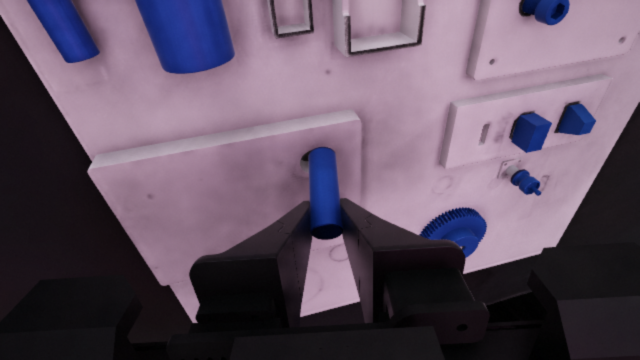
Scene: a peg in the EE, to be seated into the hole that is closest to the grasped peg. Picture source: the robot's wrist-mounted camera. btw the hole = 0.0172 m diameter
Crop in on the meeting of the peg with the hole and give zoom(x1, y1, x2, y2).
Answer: zoom(240, 70, 430, 260)
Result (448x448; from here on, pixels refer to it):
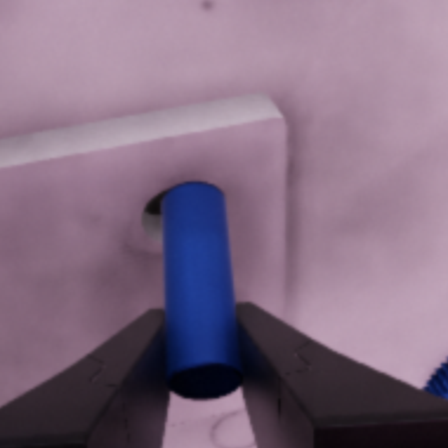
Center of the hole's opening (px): [174, 216]
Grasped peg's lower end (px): [193, 201]
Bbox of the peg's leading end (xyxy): [161, 179, 226, 222]
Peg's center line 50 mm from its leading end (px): [204, 383]
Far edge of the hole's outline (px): [184, 240]
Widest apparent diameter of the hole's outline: 66 px
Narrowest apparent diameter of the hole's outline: 53 px
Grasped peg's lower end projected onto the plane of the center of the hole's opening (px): [187, 186]

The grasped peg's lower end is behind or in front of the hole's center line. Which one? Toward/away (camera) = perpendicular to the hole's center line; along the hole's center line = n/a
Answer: In front

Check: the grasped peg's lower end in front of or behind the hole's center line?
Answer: In front

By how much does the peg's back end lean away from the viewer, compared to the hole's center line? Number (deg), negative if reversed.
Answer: +11

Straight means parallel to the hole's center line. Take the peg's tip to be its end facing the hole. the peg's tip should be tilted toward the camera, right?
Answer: no

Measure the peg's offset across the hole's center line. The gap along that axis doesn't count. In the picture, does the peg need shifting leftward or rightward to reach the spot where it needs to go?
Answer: It needs shifting leftward.

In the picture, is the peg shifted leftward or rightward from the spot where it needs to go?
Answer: It's shifted rightward.

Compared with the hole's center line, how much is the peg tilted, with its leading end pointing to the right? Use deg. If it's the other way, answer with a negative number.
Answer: +15

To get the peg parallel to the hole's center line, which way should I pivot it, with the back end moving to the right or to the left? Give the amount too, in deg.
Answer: Right, 15°
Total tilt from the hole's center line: 18°
